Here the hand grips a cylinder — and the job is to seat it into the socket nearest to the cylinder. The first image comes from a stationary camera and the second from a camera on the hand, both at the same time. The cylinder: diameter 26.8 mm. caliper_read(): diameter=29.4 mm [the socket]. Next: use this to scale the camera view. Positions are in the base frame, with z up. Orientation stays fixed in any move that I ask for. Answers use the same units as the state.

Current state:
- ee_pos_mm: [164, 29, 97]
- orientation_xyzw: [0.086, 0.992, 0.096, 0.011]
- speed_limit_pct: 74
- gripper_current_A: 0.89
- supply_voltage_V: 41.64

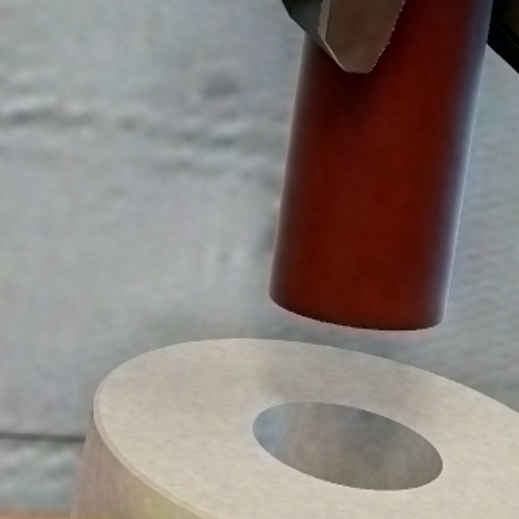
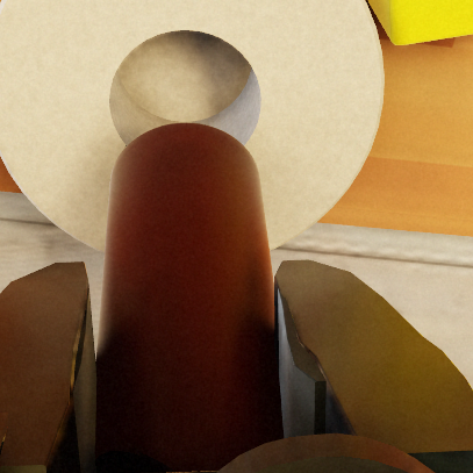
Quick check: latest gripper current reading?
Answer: 0.89 A
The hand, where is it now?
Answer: [164, 29, 97]
